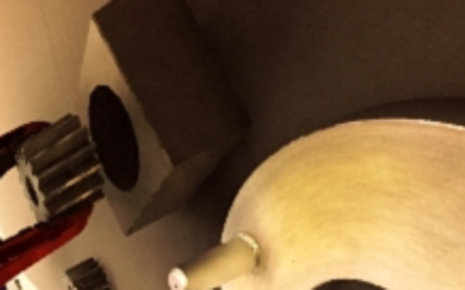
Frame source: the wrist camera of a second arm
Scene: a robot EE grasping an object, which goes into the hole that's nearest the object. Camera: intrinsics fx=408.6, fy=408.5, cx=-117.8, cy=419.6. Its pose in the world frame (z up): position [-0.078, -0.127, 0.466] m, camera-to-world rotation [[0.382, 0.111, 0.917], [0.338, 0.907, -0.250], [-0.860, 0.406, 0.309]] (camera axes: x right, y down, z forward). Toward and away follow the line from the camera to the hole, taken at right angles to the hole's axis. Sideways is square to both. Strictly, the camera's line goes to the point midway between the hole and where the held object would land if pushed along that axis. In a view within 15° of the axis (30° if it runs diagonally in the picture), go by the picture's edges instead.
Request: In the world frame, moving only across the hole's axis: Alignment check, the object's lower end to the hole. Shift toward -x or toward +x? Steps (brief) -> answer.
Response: Move toward the bottom of the picture ≈ -0.9 mm, along [0.54, 0.84, 0.00]
Move away from the viewer ≈ -12.7 mm, along [0.84, -0.54, 0.00]
x: -0.9 × 0.54 + -12.7 × 0.84 = -11.2 mm
Answer: -x
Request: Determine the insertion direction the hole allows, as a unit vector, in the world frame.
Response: [0.00, 0.00, -1.00]
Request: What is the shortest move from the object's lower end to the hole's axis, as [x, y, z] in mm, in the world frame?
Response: [-11.2, 6.1, 0.0]
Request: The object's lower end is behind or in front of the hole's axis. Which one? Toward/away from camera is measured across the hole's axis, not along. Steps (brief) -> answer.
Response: Leading end at (84, 160), hole at (112, 141)
Gap along the axis ≈ 8.3 mm
Pushed straight in, it lands at (102, 149)
Its miss has a component of 11.8 px away from the viewer
Scale that way ≈ 0.93 px/mm
Offset = 11.8 / 0.93 = 12.7 mm
Answer: Behind
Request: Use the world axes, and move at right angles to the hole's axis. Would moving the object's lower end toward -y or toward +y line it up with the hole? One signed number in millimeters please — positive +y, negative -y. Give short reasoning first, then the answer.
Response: Move toward the bottom of the picture ≈ -0.9 mm, along [0.54, 0.84, 0.00]
Move away from the viewer ≈ -12.7 mm, along [0.84, -0.54, 0.00]
y: -0.9 × 0.84 + -12.7 × -0.54 = 6.1 mm
Answer: +6.1
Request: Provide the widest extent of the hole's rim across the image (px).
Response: 111 px
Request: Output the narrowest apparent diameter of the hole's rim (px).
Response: 43 px
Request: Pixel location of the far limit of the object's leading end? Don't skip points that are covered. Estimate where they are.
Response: (72, 167)
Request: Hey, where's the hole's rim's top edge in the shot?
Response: (94, 87)
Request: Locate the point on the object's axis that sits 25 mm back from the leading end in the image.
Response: (33, 190)
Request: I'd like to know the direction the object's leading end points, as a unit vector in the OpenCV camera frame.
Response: [0.86, -0.40, -0.31]
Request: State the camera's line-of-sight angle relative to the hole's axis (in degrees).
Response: 70°
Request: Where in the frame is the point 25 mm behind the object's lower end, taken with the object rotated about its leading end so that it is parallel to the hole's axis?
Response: (33, 191)
